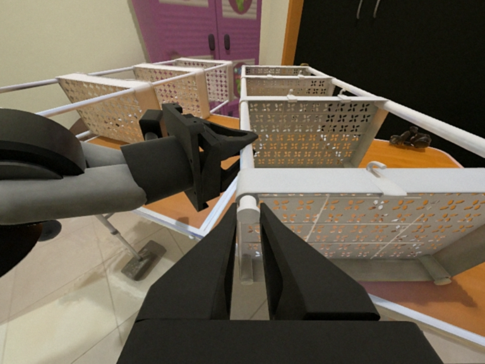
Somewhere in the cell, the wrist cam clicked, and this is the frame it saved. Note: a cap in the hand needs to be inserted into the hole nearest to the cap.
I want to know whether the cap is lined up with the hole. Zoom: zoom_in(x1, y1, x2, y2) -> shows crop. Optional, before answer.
zoom_in(200, 160, 300, 260)
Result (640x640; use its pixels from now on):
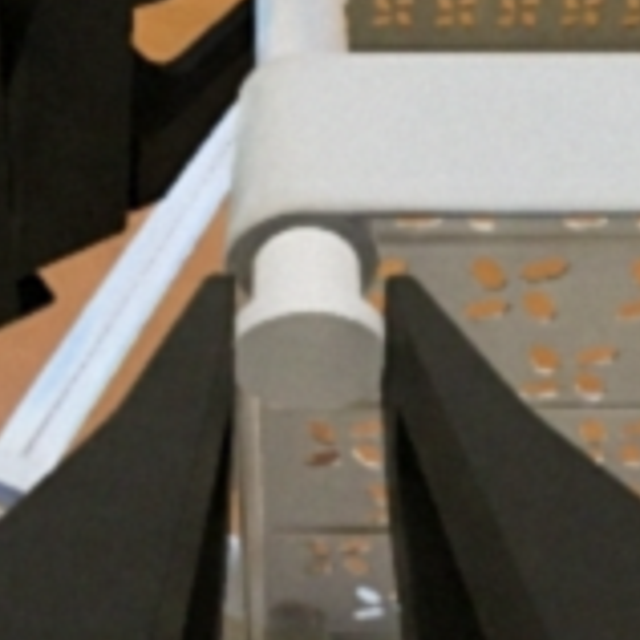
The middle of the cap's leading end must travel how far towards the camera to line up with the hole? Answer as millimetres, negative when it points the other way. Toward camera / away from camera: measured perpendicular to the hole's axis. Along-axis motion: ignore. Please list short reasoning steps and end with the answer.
Leading end at (305, 261), hole at (305, 268)
Gap along the axis ≈ 0.7 mm
Pushed straight in, it lands at (305, 256)
Its miss has a component of 11.5 px towards the camera
Scale that way ≈ 5.32 px/mm
Offset = 11.5 / 5.32 = 2.2 mm
Answer: -2.2
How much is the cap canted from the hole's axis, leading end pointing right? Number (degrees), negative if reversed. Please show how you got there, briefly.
Leading end at (305, 261)
10 mm back along its center line: (307, 323)
If it were straight, that would be at (308, 324)
The difference has a component of 0.4 px left
At about 8.48 px/mm, that's 0.4 / 8.48 = 0.0 mm
Its tail end leans asin(0.0 / 10) = 0° that way
Answer: 0
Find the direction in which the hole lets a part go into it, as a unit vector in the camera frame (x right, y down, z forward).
[0.00, -0.66, 0.75]
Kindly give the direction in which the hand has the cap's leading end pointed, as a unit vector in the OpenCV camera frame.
[0.00, -0.65, 0.76]
